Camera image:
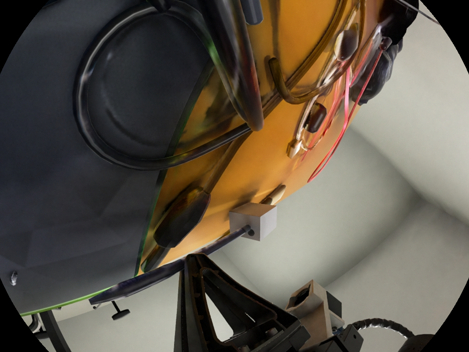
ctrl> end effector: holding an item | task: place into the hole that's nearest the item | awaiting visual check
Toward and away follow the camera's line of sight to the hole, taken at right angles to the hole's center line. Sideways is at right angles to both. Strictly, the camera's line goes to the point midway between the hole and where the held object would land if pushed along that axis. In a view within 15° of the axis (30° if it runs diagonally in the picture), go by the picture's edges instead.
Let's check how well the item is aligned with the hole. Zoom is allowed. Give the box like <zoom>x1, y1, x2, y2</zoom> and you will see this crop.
<zoom>190, 190, 290, 290</zoom>
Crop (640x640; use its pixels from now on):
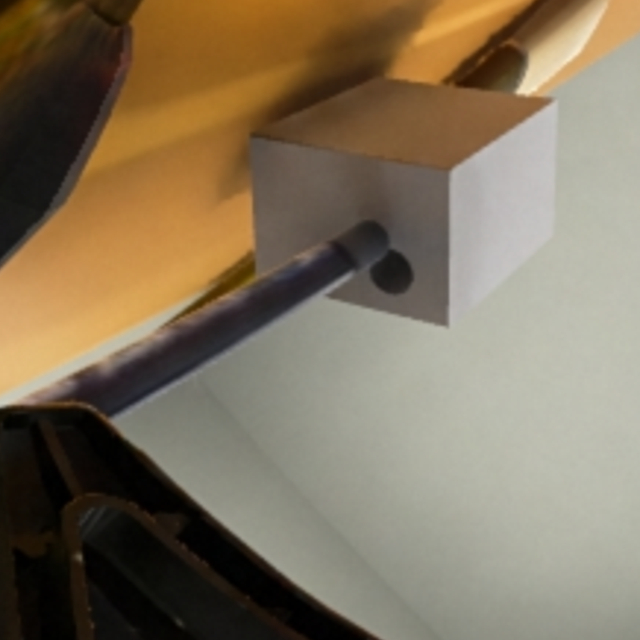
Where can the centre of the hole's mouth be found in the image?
(390, 271)
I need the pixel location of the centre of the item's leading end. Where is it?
(369, 240)
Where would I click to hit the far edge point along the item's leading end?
(354, 251)
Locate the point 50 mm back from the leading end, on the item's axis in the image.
(192, 342)
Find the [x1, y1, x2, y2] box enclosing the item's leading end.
[350, 219, 389, 261]
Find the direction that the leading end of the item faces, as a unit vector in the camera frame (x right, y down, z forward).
[0.51, -0.02, 0.86]
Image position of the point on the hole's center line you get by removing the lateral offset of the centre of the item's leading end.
(383, 276)
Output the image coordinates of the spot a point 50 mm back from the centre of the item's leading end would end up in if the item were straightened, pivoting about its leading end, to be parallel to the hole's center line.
(169, 366)
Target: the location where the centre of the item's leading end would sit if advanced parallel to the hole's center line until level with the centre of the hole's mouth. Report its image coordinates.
(377, 235)
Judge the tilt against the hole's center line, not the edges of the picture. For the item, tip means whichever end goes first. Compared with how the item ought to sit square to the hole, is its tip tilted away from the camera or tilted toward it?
Away from the camera
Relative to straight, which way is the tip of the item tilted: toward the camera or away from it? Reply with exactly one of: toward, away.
away
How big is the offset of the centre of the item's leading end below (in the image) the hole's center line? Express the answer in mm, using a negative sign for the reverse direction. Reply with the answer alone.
-6.2
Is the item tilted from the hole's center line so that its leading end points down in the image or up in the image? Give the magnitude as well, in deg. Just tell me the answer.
Down, 1°
